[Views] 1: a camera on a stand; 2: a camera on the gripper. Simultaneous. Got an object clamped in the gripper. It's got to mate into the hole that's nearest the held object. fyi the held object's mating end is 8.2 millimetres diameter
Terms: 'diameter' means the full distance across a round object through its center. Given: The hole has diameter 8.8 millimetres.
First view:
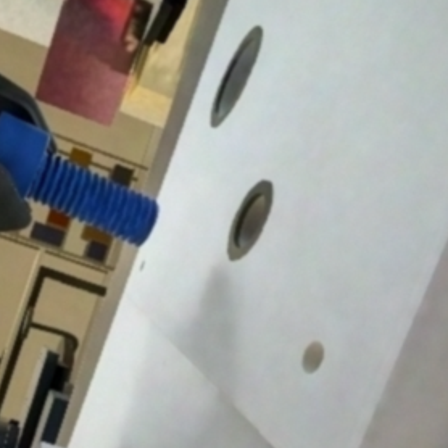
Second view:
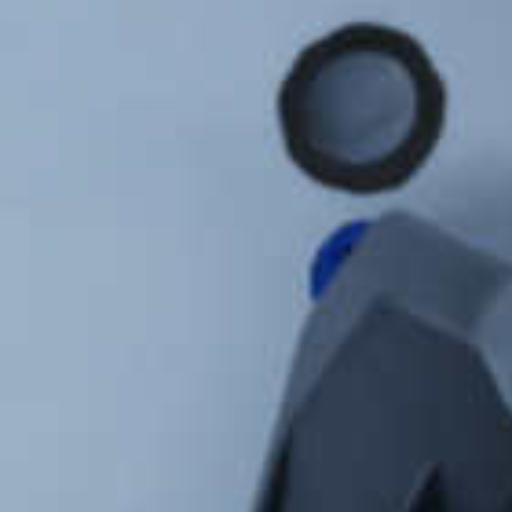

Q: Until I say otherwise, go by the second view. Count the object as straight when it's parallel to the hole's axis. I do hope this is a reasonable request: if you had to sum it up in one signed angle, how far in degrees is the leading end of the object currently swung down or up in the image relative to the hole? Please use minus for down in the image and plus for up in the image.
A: -7°
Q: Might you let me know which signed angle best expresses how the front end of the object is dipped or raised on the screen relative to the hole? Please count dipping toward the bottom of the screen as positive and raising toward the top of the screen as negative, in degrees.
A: +7°
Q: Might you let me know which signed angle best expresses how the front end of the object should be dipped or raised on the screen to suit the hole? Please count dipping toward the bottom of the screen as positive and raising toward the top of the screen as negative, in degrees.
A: -7°
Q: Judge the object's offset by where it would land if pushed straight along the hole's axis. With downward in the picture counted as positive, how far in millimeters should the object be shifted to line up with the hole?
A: -8.5 mm
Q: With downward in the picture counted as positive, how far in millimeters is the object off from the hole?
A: +8.5 mm
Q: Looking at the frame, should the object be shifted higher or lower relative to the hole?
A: Higher
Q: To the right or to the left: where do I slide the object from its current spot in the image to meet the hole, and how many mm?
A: To the right, 2.6 mm
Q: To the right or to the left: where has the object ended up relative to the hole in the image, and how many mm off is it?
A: To the left, 2.6 mm
